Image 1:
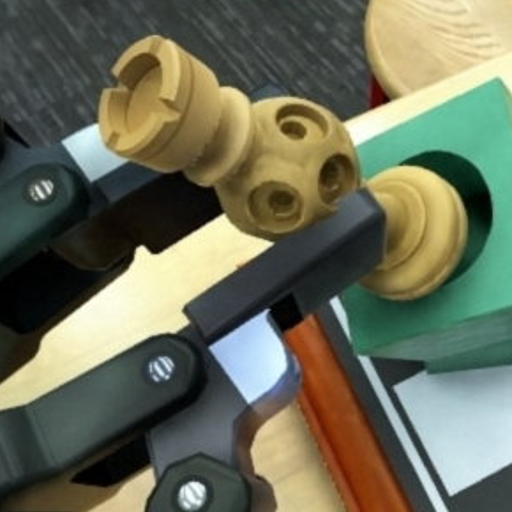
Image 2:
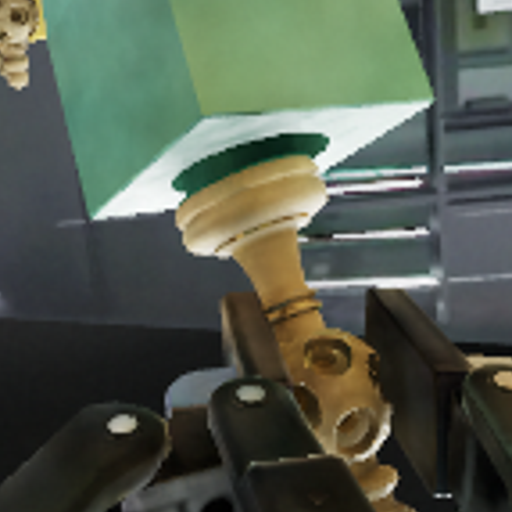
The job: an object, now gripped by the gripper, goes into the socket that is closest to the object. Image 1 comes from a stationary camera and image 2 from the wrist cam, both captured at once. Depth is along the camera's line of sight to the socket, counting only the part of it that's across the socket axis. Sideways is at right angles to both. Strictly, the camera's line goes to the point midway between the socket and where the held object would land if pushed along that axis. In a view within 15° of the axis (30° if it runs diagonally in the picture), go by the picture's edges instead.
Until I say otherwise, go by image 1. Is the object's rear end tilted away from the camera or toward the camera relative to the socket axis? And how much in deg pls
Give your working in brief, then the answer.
Leading end at (412, 238)
50 mm back along its center line: (263, 157)
If it were straight, that would be at (271, 174)
The difference has a component of 15.2 px away from the camera
At about 4.42 px/mm, that's 15.2 / 4.42 = 3.4 mm
Its rear end leans asin(3.4 / 50) = 4° that way, so its leading end points toward the camera
Answer: 4° away
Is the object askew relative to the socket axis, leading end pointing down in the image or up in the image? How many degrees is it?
2° down
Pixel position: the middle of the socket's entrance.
(425, 219)
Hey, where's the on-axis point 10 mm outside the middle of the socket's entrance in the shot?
(405, 209)
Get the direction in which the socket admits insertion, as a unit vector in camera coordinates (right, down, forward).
[0.49, 0.12, 0.86]
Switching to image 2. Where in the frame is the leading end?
(242, 183)
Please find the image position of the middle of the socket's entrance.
(250, 165)
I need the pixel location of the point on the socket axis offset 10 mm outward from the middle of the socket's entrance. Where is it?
(264, 210)
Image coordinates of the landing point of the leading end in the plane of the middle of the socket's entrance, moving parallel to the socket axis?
(236, 162)
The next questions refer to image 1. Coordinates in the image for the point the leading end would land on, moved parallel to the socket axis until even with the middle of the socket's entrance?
(420, 242)
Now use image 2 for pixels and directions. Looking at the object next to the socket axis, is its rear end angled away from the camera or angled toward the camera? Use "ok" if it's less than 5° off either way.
ok
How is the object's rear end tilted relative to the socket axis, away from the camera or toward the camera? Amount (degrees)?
1° away
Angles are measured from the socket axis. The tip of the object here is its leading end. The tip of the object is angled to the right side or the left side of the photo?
It is angled to the left side.
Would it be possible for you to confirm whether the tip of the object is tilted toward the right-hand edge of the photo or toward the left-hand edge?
It is tilted toward the left-hand edge.
